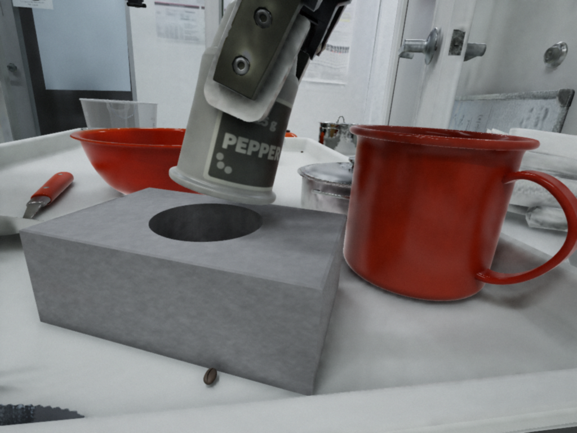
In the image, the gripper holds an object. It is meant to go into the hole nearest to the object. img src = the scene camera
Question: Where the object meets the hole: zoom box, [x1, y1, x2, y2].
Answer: [80, 50, 350, 320]
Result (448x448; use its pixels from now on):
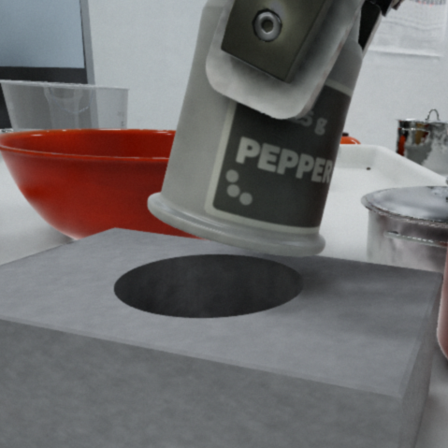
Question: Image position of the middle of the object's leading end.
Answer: (238, 228)
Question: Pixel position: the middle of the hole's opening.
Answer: (212, 281)
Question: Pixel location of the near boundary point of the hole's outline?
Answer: (211, 318)
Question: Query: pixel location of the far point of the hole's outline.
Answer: (214, 254)
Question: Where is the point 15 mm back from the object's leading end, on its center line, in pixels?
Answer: (252, 172)
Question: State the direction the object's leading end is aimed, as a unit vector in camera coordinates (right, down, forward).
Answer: [-0.28, 0.93, 0.23]
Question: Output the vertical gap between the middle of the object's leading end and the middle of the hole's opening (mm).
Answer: 14
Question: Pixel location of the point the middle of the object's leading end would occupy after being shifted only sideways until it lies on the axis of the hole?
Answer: (211, 231)
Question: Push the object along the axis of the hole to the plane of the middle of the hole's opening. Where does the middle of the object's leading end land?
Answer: (239, 276)
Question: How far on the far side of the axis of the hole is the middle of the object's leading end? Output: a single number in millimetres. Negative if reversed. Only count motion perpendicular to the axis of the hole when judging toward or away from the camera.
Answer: +3
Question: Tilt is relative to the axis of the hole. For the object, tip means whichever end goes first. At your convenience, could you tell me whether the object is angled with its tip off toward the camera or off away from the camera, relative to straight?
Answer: Toward
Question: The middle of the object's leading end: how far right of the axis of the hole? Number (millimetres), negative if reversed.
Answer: +7
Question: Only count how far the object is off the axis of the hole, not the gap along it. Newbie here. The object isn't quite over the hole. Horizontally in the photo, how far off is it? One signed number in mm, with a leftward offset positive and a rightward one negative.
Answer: -7 mm
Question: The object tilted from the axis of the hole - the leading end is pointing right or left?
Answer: left
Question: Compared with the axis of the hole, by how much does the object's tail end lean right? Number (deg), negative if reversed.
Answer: +14
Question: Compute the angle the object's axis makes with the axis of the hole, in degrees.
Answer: 14
